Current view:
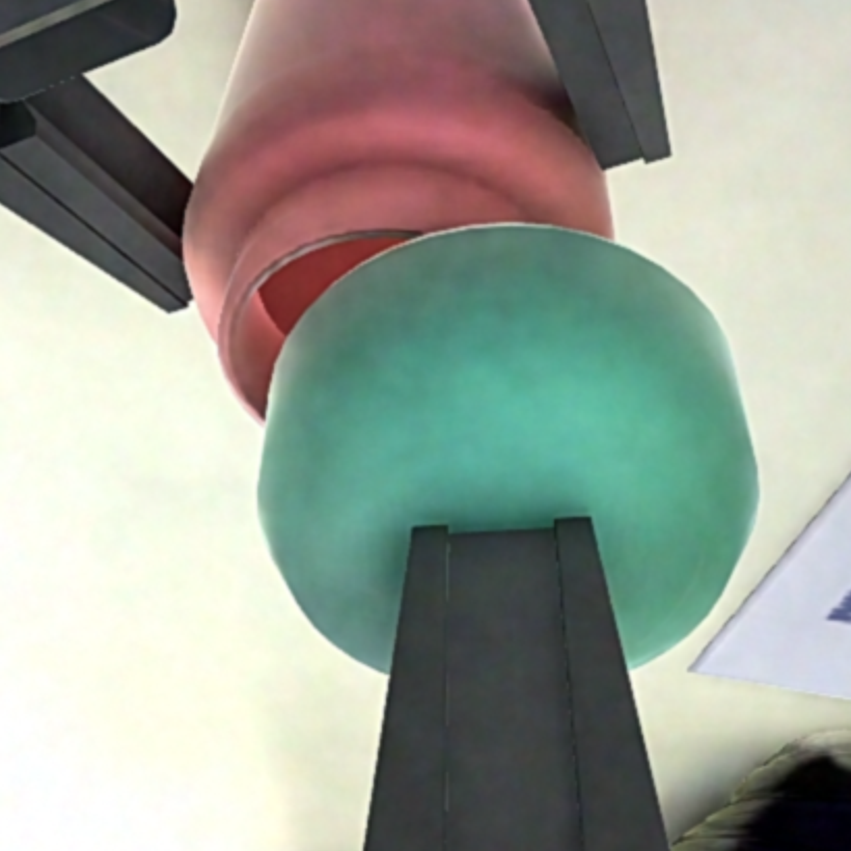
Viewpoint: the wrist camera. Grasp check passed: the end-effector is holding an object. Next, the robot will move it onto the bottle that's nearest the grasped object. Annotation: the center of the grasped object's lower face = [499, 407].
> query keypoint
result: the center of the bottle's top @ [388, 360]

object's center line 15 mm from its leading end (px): [501, 471]
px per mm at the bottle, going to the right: 6.0
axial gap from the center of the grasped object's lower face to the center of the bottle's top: 8.0 mm
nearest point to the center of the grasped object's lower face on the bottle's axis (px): [385, 393]
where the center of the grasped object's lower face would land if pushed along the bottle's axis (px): [498, 373]

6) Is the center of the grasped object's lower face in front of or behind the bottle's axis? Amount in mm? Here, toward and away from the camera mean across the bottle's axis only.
behind, 2.1 mm

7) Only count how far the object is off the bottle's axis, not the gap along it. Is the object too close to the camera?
No.

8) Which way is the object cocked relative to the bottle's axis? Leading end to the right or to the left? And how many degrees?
left, 1°

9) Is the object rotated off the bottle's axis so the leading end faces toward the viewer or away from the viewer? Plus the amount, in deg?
away, 4°

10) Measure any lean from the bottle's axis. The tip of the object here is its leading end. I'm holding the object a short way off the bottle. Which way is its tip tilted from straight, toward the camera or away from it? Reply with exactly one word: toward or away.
away

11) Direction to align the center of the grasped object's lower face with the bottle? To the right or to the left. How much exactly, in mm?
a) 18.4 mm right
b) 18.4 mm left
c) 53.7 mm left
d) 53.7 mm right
b

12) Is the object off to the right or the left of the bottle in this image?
The right
